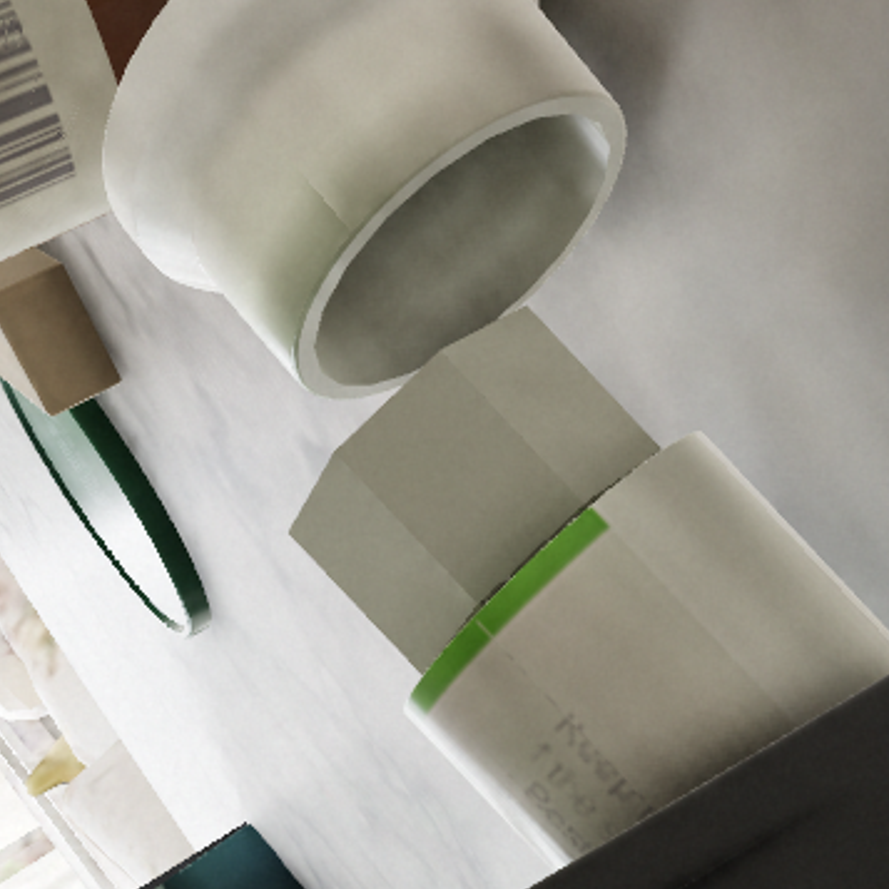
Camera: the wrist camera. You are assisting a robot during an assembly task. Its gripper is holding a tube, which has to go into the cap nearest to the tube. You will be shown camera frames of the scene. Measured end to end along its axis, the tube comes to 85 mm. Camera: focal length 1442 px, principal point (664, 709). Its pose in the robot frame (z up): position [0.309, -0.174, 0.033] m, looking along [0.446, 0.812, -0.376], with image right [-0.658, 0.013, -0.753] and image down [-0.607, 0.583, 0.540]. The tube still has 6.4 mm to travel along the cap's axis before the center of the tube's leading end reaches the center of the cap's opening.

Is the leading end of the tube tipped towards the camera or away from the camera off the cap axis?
Towards
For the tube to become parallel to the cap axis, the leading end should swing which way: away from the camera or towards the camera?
Away
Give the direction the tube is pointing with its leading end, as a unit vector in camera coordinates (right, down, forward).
[-0.68, -0.73, -0.01]
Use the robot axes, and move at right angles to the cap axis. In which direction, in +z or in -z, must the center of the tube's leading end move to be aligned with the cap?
-z
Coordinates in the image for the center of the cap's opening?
(466, 258)
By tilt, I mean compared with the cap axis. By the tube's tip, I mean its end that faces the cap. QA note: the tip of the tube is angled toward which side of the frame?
Left
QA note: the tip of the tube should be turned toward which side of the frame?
Right
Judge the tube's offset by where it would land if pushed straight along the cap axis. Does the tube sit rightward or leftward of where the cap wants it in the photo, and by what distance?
Leftward, 10.2 mm
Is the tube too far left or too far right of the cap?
left
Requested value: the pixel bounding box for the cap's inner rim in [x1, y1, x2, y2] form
[317, 113, 609, 384]
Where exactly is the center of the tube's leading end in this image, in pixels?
(418, 429)
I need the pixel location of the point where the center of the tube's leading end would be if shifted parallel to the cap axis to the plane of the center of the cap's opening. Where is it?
(362, 361)
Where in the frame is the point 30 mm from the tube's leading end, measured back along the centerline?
(710, 740)
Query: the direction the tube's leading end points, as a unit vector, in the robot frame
[0.89, -0.44, 0.12]
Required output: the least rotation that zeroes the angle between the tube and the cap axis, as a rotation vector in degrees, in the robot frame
[2, 5, 3]
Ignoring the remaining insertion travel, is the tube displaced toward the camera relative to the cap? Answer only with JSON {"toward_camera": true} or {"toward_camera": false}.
{"toward_camera": false}
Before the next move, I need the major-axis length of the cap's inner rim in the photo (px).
368 px
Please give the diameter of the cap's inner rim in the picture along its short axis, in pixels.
149 px
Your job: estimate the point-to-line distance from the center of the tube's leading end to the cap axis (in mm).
10.4 mm
